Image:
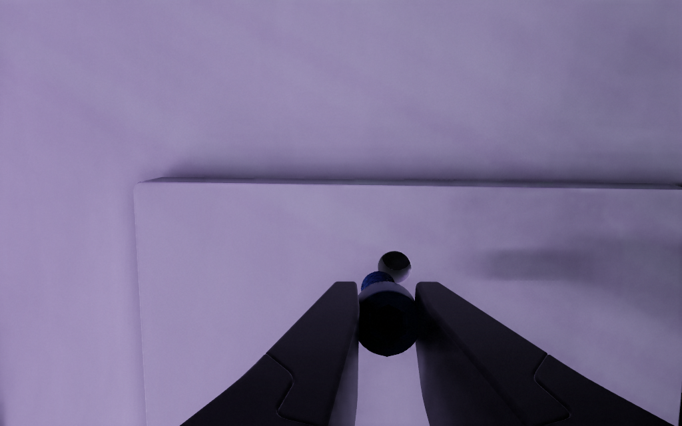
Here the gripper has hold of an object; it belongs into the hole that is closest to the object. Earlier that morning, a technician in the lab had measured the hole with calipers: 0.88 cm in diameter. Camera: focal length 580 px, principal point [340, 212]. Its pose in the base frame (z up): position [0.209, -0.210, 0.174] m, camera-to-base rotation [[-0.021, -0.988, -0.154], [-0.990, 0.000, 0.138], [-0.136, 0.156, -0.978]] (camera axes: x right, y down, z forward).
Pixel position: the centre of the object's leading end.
[378, 287]
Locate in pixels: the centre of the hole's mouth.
[394, 267]
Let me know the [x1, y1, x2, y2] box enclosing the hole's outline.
[378, 251, 410, 282]
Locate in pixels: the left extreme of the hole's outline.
[378, 266]
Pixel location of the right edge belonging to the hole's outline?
[411, 267]
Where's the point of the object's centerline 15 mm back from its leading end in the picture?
[382, 305]
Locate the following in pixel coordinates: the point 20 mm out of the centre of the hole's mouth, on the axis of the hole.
[390, 287]
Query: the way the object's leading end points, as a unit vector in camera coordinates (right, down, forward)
[0.00, -0.11, 0.99]
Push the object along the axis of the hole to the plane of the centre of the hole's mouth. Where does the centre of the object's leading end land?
[385, 261]
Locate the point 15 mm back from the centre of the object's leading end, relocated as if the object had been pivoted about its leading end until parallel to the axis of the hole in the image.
[372, 308]
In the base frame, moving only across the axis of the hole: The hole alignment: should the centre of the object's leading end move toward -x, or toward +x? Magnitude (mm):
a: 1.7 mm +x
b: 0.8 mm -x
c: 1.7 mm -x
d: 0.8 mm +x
c
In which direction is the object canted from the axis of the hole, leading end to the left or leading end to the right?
Left
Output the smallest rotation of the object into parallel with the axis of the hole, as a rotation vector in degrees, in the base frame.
[-8, -3, 0]
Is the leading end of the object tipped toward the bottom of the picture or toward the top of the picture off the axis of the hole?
Down
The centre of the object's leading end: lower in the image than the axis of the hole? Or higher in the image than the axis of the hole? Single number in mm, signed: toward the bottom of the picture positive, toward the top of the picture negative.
-1.6
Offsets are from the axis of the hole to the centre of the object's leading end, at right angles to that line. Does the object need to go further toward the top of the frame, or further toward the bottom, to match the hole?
Further toward the bottom
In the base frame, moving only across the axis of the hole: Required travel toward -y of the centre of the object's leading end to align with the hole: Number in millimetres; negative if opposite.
2.5
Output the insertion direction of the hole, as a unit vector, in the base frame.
[0.00, 0.00, -1.00]
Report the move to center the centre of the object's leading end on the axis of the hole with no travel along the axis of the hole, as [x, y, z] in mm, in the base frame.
[-1.7, -2.5, 0.0]
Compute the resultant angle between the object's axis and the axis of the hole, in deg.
8
